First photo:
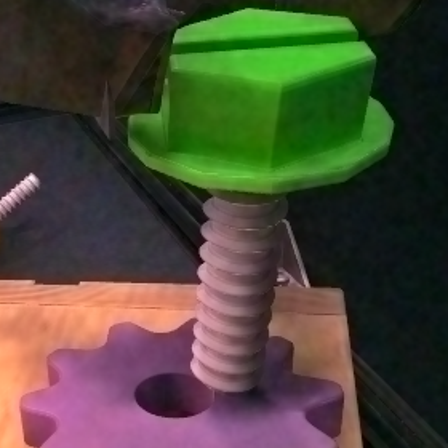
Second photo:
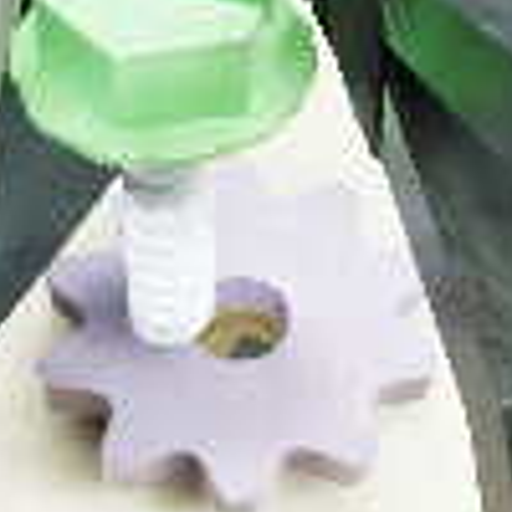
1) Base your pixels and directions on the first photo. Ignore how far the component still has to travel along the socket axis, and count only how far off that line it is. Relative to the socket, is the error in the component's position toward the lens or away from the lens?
Away from the lens
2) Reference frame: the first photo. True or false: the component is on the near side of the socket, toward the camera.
False
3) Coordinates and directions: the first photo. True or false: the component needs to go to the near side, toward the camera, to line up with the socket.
True
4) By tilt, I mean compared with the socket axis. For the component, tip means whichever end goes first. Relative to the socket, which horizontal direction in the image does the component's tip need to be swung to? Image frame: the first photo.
Right
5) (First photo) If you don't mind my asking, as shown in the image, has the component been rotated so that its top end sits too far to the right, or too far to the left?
Its top end sits 4° too far to the right.
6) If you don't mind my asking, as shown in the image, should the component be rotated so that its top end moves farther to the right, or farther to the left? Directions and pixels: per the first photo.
Its top end should move 4° farther to the left.
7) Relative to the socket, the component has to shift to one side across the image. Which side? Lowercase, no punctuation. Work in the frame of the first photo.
left
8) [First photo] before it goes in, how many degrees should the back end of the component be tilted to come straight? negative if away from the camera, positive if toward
-8°
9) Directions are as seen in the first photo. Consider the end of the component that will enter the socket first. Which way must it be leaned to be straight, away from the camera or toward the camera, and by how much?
Toward the camera, 8°
